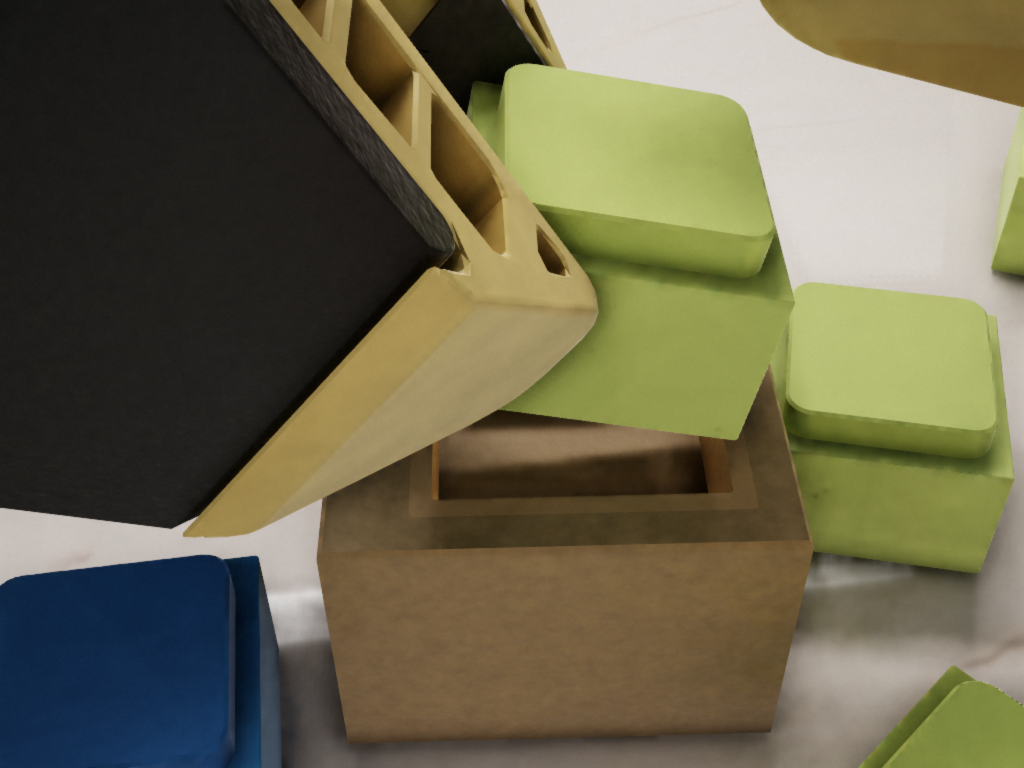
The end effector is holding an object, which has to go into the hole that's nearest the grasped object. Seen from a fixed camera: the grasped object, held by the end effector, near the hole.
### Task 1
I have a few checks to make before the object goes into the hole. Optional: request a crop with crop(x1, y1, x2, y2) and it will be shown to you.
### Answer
crop(240, 90, 840, 690)
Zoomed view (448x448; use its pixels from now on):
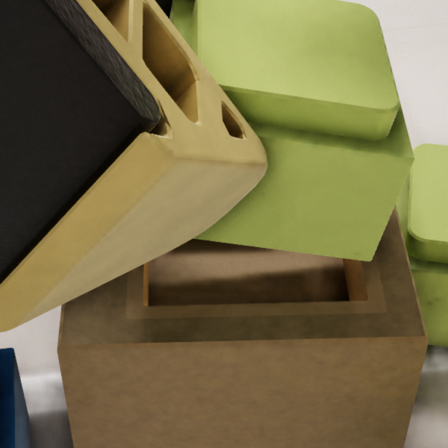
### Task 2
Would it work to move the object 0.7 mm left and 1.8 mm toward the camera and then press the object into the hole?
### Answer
Not yet. Swing the object's back end 11 degrees left, pivoting on its leading end. Then make that move, and slide it straight in.
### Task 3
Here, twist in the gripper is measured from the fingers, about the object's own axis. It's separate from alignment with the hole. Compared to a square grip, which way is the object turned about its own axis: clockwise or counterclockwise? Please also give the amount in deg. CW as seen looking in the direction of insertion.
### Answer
Clockwise, 1 degree
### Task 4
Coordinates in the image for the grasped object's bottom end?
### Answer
(256, 174)
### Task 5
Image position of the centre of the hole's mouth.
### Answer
(249, 224)
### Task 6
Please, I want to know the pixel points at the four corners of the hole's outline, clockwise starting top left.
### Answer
(146, 158), (340, 154), (368, 300), (142, 306)
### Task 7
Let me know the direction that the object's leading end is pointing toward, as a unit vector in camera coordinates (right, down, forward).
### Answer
[-0.18, 0.72, 0.67]
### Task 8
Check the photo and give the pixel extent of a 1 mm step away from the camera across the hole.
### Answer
4.5
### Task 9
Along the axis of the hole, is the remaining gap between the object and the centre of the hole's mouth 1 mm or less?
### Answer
No
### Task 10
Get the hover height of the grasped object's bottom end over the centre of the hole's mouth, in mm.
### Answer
8.8 mm
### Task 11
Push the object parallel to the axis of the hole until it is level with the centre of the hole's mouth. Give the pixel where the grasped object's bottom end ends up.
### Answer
(254, 216)
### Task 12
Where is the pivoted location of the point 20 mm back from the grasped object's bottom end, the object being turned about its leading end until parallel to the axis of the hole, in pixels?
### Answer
(260, 64)
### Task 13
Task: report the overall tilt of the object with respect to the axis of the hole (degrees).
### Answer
11 degrees
